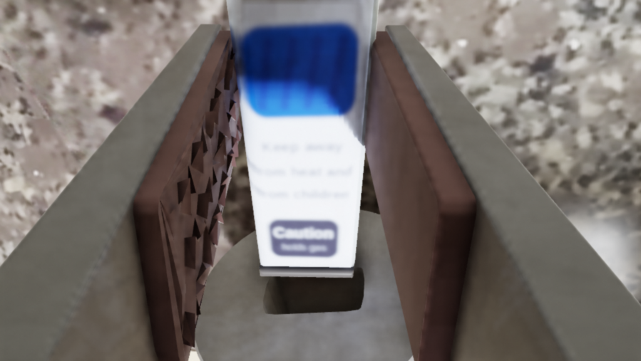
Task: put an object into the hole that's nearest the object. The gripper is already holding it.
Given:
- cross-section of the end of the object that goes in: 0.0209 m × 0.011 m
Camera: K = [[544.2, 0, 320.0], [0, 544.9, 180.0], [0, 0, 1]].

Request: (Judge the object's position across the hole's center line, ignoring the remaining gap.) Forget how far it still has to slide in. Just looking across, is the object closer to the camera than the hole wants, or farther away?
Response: farther away
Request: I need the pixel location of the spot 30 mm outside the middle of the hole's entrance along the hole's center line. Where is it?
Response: (280, 182)
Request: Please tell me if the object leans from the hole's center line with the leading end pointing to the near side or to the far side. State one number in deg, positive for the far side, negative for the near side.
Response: +3.3
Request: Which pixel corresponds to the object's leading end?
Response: (306, 260)
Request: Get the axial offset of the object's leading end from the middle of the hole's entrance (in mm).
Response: 4.1 mm
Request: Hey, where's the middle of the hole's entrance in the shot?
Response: (313, 290)
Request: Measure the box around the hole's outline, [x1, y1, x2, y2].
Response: [262, 267, 364, 314]
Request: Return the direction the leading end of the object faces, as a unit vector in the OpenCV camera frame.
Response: [-0.03, 0.79, 0.62]
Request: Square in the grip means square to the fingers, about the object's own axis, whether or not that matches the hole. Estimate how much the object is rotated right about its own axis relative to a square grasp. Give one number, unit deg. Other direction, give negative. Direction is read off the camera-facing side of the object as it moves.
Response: -1.7
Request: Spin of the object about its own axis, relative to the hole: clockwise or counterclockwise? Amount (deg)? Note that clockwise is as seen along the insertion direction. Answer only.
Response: Counterclockwise, 5.6°
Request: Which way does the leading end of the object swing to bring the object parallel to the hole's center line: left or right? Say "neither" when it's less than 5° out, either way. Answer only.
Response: Right
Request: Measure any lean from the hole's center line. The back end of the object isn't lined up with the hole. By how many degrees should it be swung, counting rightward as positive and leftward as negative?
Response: -12.0°
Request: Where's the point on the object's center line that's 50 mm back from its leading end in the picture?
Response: (310, 45)
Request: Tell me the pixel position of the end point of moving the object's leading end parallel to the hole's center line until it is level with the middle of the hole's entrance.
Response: (310, 272)
